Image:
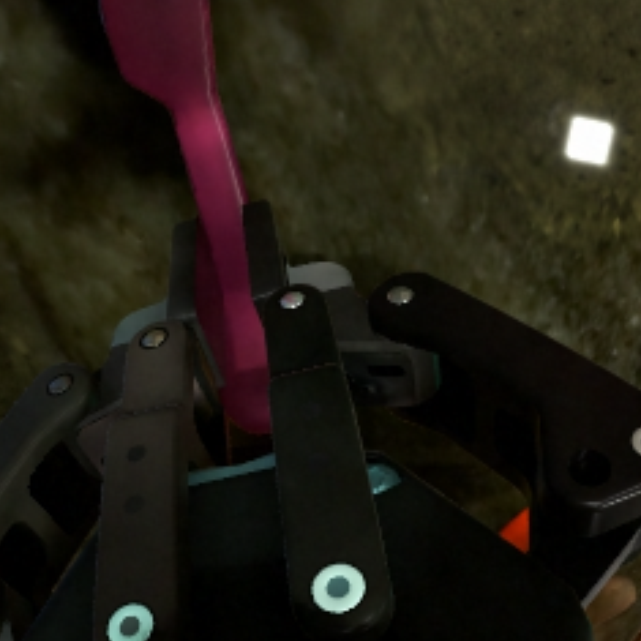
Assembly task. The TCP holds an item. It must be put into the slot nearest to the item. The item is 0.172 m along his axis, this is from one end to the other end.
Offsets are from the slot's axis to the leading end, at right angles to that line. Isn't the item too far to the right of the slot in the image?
Yes
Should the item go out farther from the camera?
No
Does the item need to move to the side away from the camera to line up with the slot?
No
